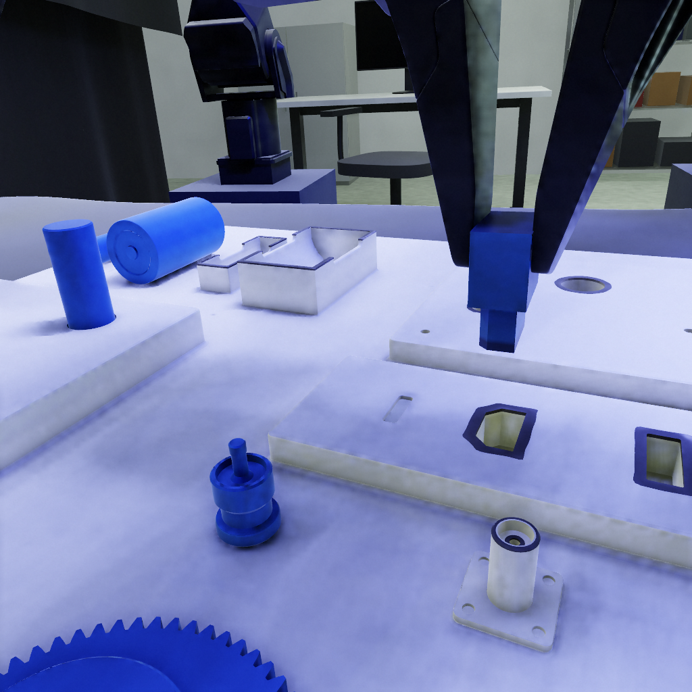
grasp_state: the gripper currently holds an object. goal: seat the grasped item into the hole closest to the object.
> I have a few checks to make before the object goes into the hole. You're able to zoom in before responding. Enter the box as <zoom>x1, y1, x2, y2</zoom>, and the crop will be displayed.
<zoom>280, 160, 630, 510</zoom>
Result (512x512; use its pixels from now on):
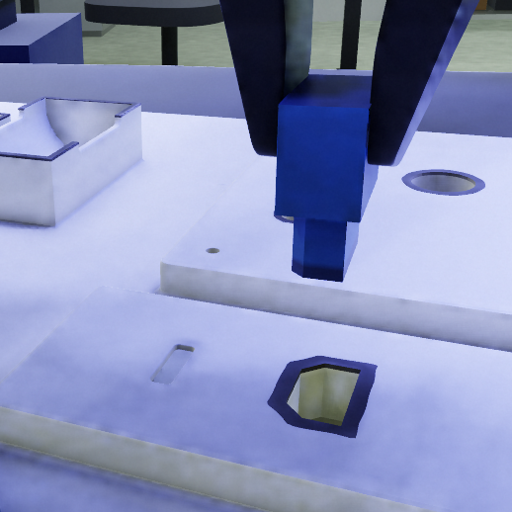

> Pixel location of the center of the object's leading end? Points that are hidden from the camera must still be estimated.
[324, 258]

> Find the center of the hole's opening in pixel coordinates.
[322, 390]

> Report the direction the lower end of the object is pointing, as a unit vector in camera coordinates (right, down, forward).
[0.05, 0.91, 0.41]

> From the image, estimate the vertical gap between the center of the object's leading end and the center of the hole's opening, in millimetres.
26 mm

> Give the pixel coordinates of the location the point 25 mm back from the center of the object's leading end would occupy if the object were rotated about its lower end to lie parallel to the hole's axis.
[336, 101]

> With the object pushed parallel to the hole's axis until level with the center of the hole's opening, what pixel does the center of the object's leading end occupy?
[314, 398]

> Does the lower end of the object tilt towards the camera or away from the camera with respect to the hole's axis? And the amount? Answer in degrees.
towards, 1°

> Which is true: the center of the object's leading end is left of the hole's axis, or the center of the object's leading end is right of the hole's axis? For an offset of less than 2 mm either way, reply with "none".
none

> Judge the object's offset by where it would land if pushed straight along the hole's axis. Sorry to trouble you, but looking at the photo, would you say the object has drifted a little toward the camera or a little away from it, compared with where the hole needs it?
toward

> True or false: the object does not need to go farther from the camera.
False
